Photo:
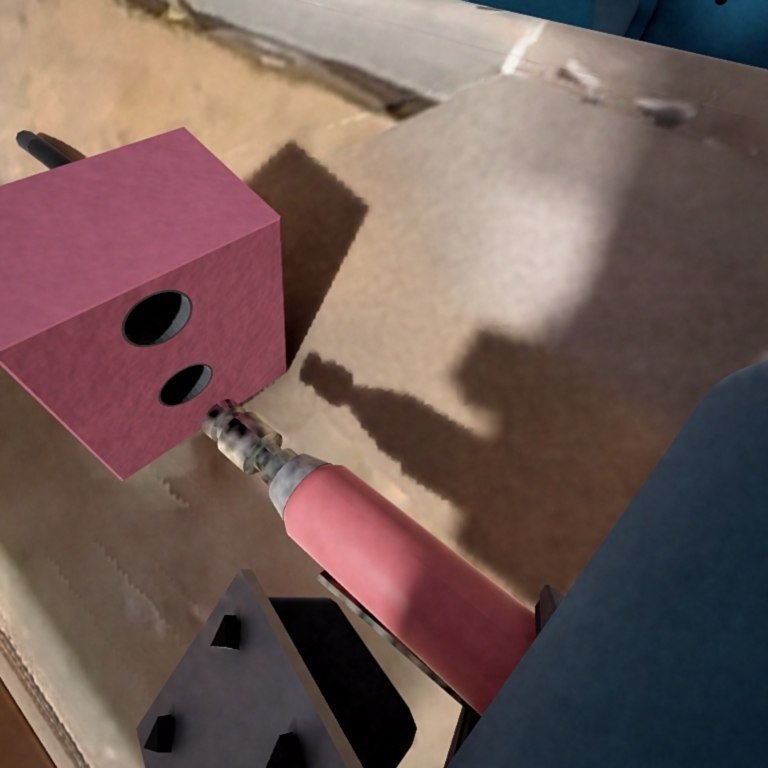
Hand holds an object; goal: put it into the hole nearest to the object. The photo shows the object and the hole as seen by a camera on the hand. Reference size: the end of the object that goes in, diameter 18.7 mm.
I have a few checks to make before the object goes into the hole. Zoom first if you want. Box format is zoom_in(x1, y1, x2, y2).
zoom_in(80, 260, 380, 560)
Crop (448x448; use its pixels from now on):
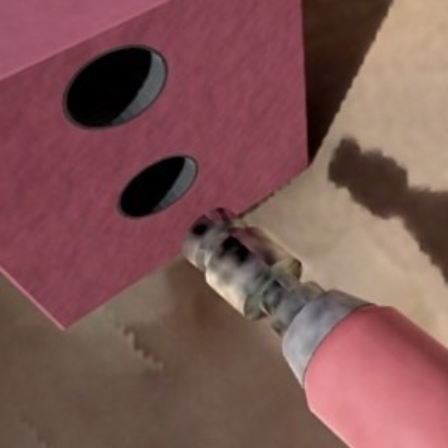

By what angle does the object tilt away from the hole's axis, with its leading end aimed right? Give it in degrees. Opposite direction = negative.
-7

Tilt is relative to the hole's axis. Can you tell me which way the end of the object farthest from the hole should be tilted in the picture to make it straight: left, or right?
Left

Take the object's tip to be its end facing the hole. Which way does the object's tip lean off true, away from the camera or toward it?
Away

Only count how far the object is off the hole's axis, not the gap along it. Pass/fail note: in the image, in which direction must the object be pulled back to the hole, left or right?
Left

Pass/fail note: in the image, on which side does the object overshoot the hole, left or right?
Right

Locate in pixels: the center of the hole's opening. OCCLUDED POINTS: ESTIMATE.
(159, 187)

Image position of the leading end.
(206, 232)

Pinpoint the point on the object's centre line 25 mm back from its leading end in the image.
(277, 291)

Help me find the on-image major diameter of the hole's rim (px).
86

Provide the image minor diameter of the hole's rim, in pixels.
43

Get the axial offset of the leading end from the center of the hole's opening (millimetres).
17.2

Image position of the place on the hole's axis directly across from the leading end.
(200, 236)

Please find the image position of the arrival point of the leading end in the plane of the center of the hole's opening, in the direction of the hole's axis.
(165, 183)

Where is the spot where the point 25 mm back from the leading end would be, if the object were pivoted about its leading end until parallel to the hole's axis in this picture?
(271, 307)
